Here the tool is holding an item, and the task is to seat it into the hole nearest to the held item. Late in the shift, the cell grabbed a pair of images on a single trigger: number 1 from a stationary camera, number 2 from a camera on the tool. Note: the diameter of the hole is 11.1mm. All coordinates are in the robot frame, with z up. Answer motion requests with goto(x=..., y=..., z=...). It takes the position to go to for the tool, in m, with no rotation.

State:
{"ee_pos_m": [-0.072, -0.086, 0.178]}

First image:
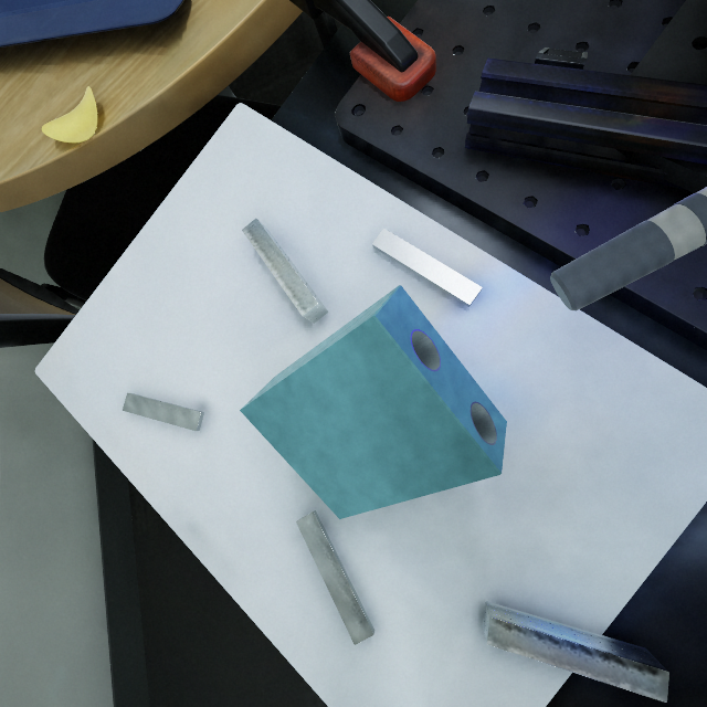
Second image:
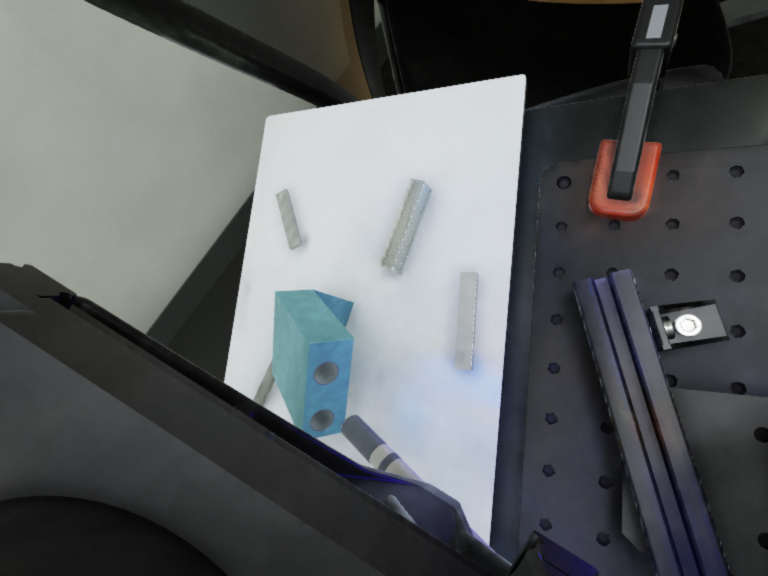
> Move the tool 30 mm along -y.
goto(x=-0.072, y=-0.116, z=0.178)
